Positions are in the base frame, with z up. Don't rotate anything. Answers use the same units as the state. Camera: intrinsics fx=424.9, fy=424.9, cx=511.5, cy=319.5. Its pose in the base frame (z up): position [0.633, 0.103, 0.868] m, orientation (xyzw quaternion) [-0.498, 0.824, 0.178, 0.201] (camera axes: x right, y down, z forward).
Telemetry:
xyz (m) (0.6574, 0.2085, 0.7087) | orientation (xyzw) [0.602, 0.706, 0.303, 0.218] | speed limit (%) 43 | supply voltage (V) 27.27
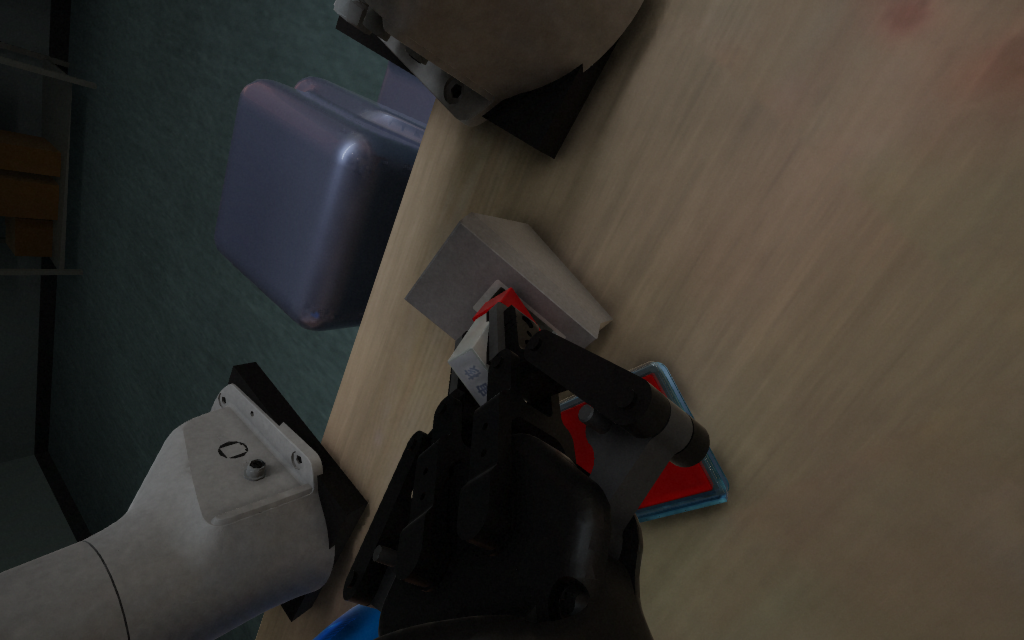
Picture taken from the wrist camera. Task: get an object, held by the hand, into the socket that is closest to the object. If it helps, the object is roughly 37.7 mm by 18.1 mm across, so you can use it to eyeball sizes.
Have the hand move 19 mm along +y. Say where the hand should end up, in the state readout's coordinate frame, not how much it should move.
(0.6574, 0.2275, 0.7087)

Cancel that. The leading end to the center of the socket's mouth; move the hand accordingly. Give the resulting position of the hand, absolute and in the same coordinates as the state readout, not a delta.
(0.6590, 0.2103, 0.7038)
